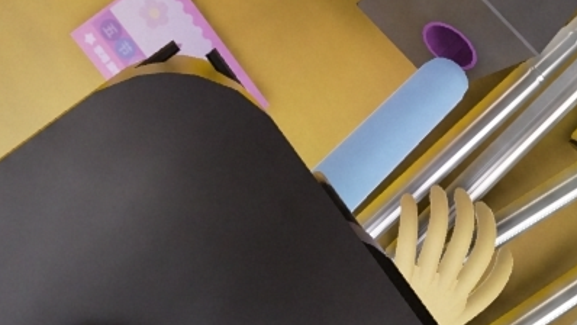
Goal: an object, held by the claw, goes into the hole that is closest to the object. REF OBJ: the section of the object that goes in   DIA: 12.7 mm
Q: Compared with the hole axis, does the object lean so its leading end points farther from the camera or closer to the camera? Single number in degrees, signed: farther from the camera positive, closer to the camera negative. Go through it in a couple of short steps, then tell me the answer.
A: If it were straight, the object would be seen about 59° from end-on
It's seen about 54° from end-on
Its tail end leans 59 - 54 = 5° closer to the camera, so its leading end points farther from the camera
Answer: 5
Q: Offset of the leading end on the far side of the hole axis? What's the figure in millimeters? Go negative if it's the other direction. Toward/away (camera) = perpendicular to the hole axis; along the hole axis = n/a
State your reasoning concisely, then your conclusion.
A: Leading end at [450, 74], hole at [448, 46]
Gap along the axis ≈ 5.1 mm
Pushed straight in, it lands at [461, 61]
Its miss has a component of 3.6 px farther from the camera
Scale that way ≈ 2.12 px/mm
Offset = 3.6 / 2.12 = 1.7 mm
Answer: 1.7
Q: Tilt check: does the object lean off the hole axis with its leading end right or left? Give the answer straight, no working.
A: right
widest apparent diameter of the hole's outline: 55 px
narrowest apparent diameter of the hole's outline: 30 px
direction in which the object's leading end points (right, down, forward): [0.72, -0.57, 0.40]
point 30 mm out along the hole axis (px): [377, 124]
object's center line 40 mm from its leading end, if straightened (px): [351, 183]
